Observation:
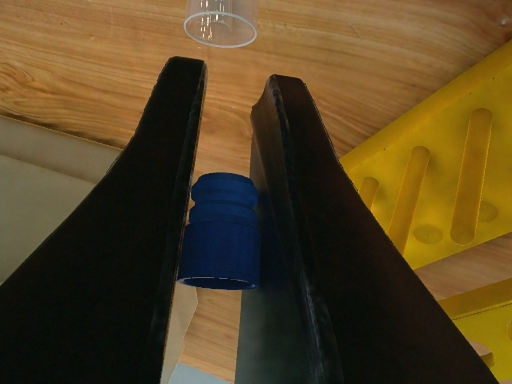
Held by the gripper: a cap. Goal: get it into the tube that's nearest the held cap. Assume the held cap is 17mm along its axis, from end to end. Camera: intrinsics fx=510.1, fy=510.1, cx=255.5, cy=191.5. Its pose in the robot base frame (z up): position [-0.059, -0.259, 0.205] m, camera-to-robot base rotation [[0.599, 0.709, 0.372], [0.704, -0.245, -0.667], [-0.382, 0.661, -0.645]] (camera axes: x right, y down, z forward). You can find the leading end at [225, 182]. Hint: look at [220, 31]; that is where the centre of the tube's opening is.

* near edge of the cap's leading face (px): [227, 170]
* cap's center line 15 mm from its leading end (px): [219, 272]
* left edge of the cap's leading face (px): [192, 179]
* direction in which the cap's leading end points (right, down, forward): [0.05, -0.95, 0.32]
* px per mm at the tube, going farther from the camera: 2.8
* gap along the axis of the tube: 24 mm
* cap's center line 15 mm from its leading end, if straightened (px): [217, 274]

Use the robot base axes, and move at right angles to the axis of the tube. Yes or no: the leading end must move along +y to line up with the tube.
yes

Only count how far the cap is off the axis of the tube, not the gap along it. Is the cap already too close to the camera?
No

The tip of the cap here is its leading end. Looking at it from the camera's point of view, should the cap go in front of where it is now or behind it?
front

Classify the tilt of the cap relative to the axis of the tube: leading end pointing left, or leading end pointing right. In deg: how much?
0°

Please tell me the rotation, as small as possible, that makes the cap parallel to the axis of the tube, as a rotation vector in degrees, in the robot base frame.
[7, 6, -4]

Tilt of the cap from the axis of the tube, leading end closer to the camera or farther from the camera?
farther

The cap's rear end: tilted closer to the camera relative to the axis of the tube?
yes

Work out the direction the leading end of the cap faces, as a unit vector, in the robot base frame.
[-0.52, 0.05, -0.85]
